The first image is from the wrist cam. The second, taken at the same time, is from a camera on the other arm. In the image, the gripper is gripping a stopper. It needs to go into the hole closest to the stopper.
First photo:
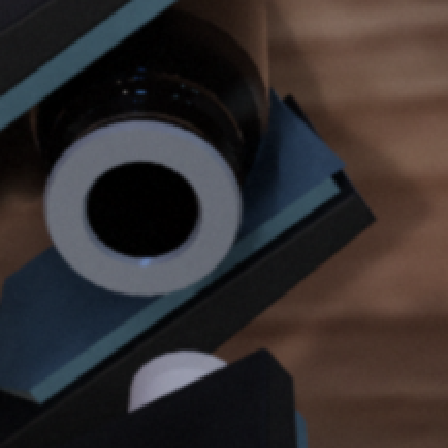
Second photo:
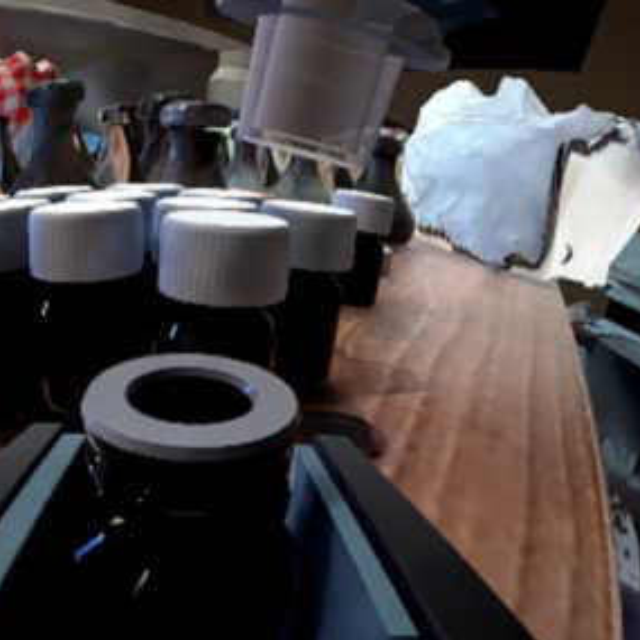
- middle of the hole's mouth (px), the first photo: (141, 214)
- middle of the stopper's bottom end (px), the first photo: (186, 391)
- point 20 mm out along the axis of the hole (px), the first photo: (134, 329)
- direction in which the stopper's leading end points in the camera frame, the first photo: [0.05, -0.62, 0.78]
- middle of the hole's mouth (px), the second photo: (191, 393)
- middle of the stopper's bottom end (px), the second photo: (301, 152)
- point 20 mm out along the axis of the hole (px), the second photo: (203, 159)
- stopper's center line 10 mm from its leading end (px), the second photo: (332, 34)
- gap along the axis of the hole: 21.1 mm
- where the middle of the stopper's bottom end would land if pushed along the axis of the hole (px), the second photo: (274, 394)
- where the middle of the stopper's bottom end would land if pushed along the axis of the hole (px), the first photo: (190, 265)
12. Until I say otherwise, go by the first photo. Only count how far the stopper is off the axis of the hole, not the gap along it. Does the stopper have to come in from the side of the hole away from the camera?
Yes
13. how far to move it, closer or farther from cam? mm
closer, 5.5 mm
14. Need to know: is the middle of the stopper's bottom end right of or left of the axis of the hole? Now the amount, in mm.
4.9 mm right
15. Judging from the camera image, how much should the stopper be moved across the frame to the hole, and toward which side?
4.9 mm toward the left
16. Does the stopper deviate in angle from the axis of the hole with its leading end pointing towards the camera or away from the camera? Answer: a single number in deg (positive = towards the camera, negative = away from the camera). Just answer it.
+9
